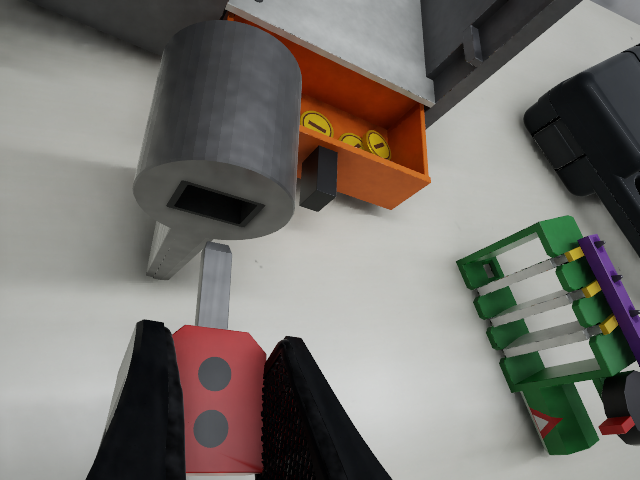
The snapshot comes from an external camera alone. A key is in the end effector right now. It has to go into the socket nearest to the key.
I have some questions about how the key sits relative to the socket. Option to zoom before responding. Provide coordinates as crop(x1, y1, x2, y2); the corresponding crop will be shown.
crop(80, 90, 470, 480)
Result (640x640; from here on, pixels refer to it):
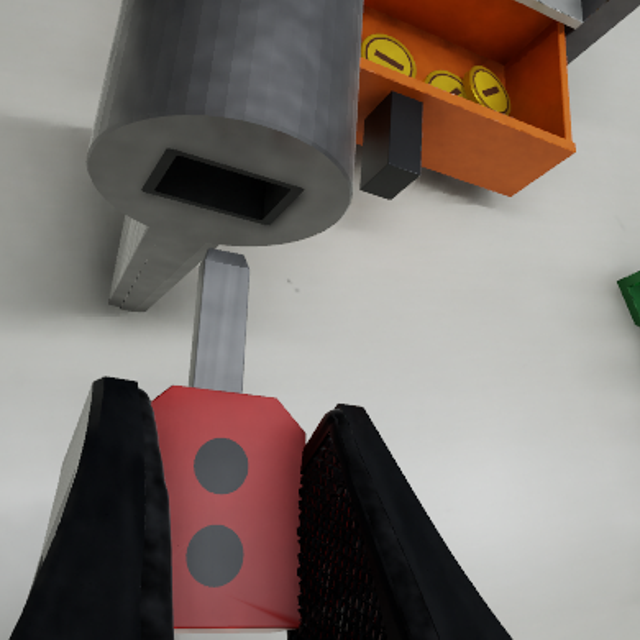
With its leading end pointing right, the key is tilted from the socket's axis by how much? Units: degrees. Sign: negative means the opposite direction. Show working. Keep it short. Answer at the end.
Leading end at (225, 252)
50 mm back along its center line: (201, 568)
If it were straight, that would be at (184, 569)
The difference has a component of 16.8 px right
At about 7.25 px/mm, that's 16.8 / 7.25 = 2.3 mm
Its rear end leans asin(2.3 / 50) = 3° that way, so its leading end points left
=> -3
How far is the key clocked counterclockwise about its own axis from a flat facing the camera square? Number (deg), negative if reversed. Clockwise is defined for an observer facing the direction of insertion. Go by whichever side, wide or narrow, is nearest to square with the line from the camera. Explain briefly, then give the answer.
Across its leading end, its midline runs from (205, 247) to (246, 256)
Square to the camera, that would run from (204, 250) to (247, 253)
So it's rolled about 16° clockwise
=> -16
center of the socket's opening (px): (222, 190)
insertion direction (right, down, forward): [0.03, -0.90, 0.44]
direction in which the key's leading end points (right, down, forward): [-0.03, -0.88, 0.47]
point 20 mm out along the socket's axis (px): (207, 294)
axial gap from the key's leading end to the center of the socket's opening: 12.2 mm
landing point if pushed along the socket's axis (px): (233, 189)
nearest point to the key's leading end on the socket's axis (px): (213, 252)
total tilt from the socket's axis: 3°
